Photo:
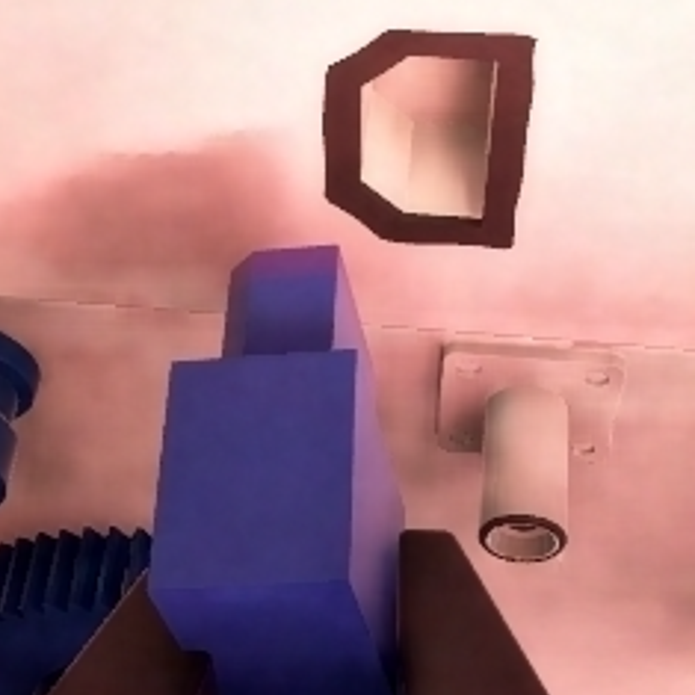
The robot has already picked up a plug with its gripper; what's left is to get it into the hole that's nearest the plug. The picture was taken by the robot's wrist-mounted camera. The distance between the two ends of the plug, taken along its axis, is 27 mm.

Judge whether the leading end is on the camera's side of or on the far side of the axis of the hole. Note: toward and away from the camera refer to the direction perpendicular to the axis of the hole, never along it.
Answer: Far side

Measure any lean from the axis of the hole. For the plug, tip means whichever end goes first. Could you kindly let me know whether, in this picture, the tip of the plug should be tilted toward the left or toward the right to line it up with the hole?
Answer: The tip should be tilted toward the right.

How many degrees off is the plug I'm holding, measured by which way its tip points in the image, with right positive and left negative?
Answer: -3.8°

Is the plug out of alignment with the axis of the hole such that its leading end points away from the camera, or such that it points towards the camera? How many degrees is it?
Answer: 1.2° towards

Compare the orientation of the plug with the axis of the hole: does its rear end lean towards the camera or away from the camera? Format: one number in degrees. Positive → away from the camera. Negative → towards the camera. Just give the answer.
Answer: 1.2
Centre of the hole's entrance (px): x=424, y=144
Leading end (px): x=304, y=318
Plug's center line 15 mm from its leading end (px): x=293, y=500
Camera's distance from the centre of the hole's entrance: 12.7 cm
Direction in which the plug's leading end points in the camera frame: [0.03, -0.80, 0.60]
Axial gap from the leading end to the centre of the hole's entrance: 15 mm
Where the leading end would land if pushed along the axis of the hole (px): x=326, y=162
